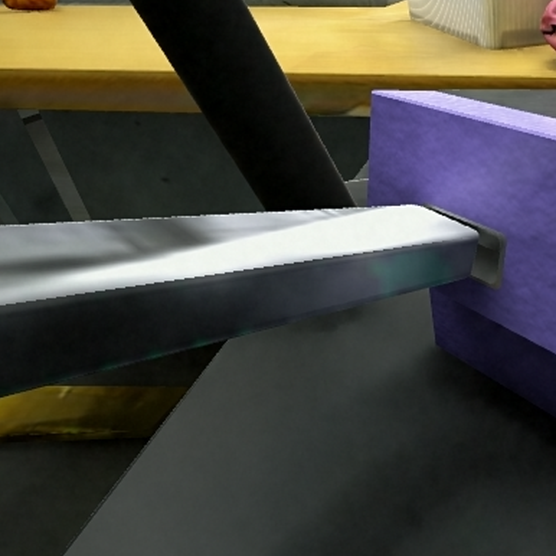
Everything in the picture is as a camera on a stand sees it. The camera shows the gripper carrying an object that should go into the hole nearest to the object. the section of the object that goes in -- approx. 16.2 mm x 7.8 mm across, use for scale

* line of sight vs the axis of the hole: 46°
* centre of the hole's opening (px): (459, 244)
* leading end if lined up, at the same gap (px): (455, 245)
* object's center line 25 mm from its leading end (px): (314, 256)
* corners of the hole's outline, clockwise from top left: (425, 205), (501, 236), (495, 286), (422, 251)

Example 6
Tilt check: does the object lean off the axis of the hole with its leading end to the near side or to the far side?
far side

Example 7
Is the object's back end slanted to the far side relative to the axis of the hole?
no
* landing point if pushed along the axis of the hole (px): (449, 237)

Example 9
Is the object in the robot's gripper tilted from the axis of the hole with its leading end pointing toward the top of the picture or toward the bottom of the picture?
down
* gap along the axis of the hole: 0.9 mm
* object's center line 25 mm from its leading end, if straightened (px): (309, 283)

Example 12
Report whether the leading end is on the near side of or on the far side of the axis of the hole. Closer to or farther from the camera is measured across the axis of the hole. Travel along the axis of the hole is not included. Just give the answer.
far side
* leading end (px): (445, 238)
